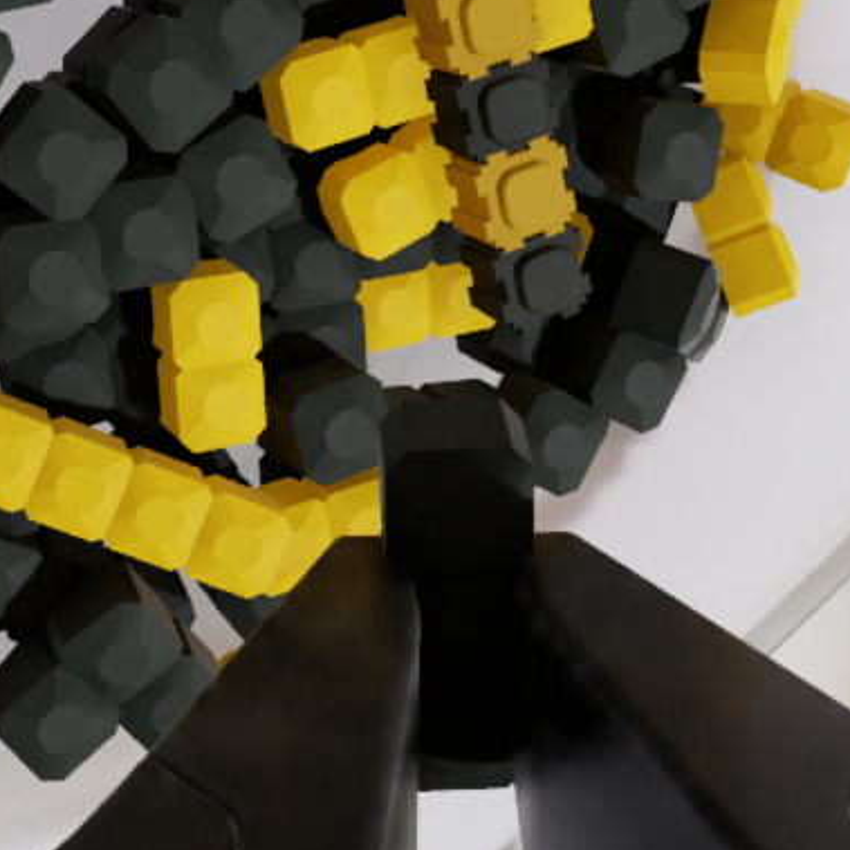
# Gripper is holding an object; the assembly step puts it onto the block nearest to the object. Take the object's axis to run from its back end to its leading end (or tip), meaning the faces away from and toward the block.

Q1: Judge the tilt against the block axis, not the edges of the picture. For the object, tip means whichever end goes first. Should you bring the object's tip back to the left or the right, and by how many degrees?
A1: The left, 21°
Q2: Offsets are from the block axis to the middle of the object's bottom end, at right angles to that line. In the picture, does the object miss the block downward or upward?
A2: It misses downward in the picture.
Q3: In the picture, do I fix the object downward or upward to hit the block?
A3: Fix it upward in the picture.
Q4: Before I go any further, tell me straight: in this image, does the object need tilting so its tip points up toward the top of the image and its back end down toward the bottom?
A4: No
